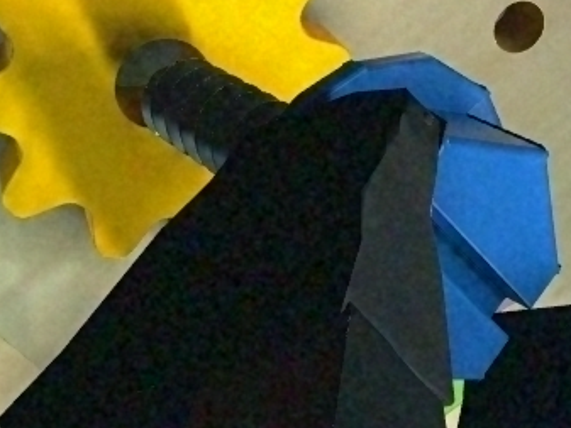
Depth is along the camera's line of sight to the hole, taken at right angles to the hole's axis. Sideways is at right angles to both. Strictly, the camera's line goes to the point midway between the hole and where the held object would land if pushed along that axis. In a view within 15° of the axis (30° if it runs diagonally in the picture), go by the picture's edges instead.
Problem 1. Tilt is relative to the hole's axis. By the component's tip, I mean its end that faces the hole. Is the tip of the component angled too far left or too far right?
Too far left
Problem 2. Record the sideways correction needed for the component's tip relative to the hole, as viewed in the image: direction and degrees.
Right, 16°
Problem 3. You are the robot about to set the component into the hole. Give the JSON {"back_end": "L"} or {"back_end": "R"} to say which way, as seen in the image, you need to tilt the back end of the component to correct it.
{"back_end": "L"}
